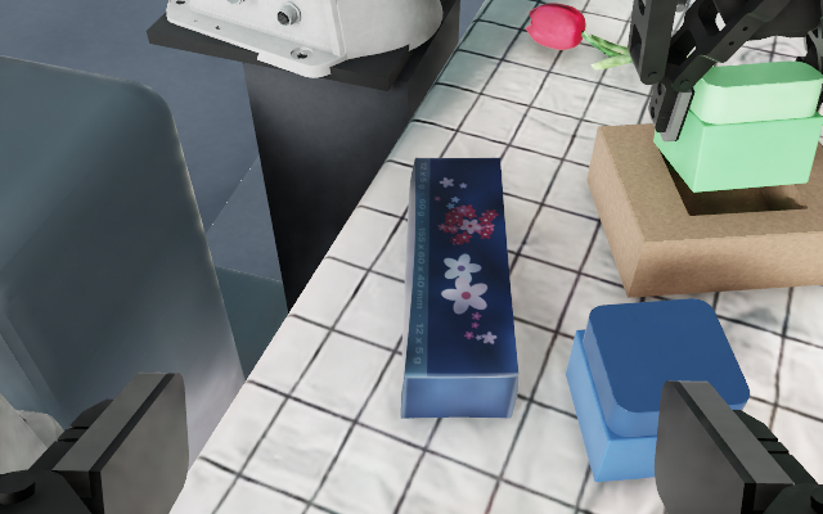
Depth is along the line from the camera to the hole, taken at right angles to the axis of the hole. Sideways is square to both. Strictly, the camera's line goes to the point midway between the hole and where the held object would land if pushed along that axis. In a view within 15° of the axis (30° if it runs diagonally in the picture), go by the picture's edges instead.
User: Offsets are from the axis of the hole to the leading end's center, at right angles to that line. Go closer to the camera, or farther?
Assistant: Farther.

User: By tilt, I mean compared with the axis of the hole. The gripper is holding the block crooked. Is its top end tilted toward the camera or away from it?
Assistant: away

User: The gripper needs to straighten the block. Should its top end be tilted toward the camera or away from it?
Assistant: toward

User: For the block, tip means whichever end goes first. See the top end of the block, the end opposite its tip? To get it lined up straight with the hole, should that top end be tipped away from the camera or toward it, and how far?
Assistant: Toward the camera, 11 degrees.

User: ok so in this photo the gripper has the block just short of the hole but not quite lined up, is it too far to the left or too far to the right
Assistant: too far to the left

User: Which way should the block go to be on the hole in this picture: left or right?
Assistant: right

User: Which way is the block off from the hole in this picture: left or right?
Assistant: left

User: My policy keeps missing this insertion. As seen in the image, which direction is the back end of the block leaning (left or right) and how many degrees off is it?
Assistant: Left, 8 degrees

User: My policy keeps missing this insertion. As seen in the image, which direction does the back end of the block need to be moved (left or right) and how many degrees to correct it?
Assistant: Right, 8 degrees
